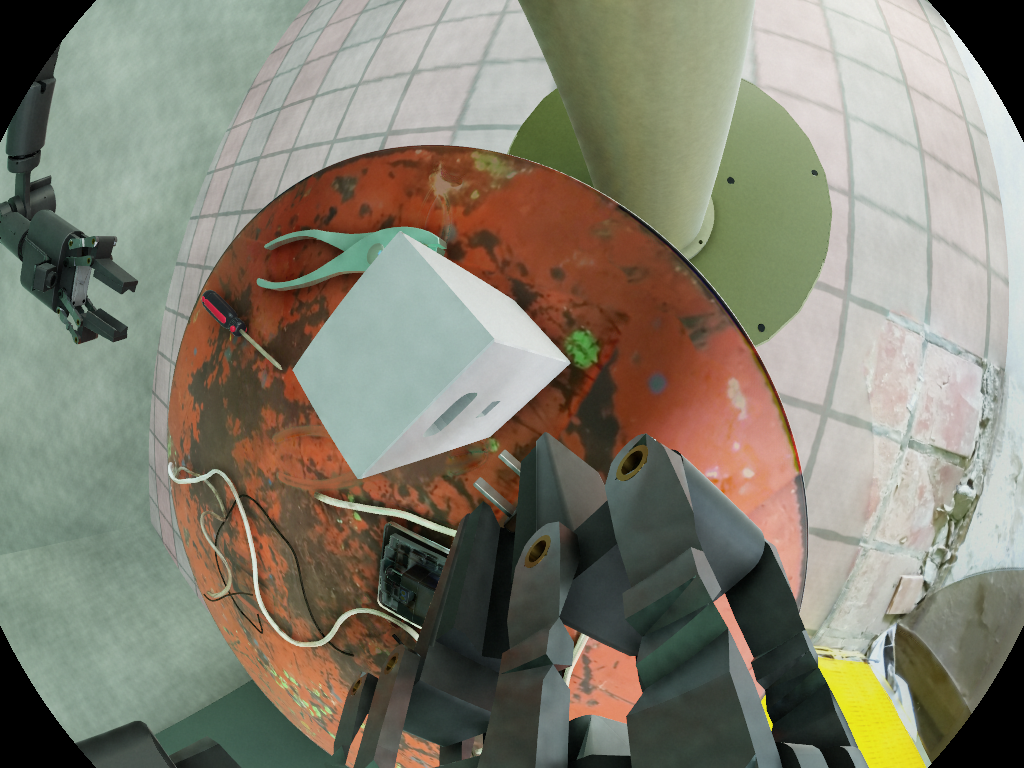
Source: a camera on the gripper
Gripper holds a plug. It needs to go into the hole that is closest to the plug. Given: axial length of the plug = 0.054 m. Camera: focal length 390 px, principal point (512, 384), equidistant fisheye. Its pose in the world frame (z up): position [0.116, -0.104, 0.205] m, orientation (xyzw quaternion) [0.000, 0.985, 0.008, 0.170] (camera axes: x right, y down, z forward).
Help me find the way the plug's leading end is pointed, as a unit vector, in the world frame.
[0.75, -0.65, 0.13]
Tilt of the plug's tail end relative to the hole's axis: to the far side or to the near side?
far side
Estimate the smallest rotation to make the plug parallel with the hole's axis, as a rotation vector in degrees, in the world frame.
[5, 5, -7]
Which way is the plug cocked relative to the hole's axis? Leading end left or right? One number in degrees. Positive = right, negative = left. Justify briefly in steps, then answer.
Leading end at (488, 467)
10 mm back along its center line: (511, 487)
If it were straight, that would be at (508, 491)
The difference has a component of 5.0 px right
At about 3.11 px/mm, that's 5.0 / 3.11 = 1.6 mm
Its tail end leans asin(1.6 / 10) = 9° that way, so its leading end points left
So: -9
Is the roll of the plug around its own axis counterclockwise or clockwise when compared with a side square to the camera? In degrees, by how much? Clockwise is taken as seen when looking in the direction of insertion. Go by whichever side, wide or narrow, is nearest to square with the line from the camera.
counterclockwise, 23°
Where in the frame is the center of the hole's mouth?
(449, 415)
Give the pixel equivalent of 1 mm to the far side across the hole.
0.8
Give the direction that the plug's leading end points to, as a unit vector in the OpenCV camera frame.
[-0.75, -0.65, 0.12]
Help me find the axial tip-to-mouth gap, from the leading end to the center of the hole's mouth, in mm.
21.3 mm
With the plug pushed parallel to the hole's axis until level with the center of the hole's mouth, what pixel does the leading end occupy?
(448, 416)
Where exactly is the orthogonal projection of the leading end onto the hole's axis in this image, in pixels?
(489, 465)
